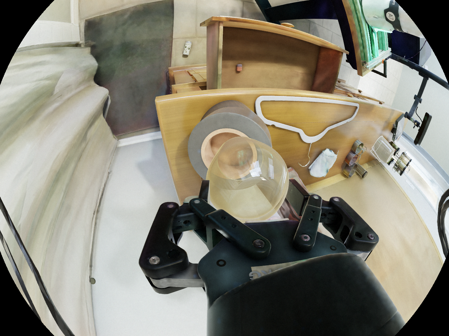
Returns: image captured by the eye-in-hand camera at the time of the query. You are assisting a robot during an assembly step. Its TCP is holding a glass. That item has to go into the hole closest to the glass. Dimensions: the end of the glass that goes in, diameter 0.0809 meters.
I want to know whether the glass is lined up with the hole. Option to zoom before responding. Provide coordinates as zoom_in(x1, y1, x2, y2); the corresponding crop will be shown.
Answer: zoom_in(160, 90, 300, 230)
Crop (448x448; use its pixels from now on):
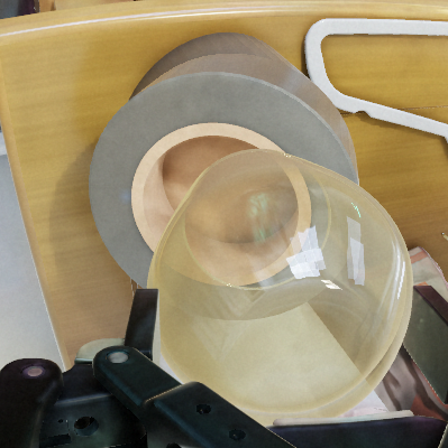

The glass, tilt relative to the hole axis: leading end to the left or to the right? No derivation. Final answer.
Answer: left

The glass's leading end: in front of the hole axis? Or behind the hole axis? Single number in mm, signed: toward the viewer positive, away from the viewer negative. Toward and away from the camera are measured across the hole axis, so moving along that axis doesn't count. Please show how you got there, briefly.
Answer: Leading end at (257, 222), hole at (218, 210)
Gap along the axis ≈ 34.7 mm
Pushed straight in, it lands at (265, 190)
Its miss has a component of 34.8 px toward the viewer
Scale that way ≈ 1.7 px/mm
Offset = 34.8 / 1.7 = 20.5 mm
So: 20.5

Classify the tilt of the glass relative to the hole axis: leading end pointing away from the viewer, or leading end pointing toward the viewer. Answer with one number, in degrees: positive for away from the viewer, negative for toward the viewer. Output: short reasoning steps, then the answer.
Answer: Leading end at (257, 222)
50 mm back along its center line: (273, 269)
If it were straight, that would be at (239, 285)
The difference has a component of 22.6 px toward the viewer
At about 2.21 px/mm, that's 22.6 / 2.21 = 10.2 mm
Its tail end leans asin(10.2 / 50) = 12° that way, so its leading end points away from the viewer
So: 12

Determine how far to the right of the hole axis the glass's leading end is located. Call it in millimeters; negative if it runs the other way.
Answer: 19.7
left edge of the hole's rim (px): (144, 185)
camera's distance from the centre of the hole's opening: 28.1 cm
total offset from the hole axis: 28.4 mm
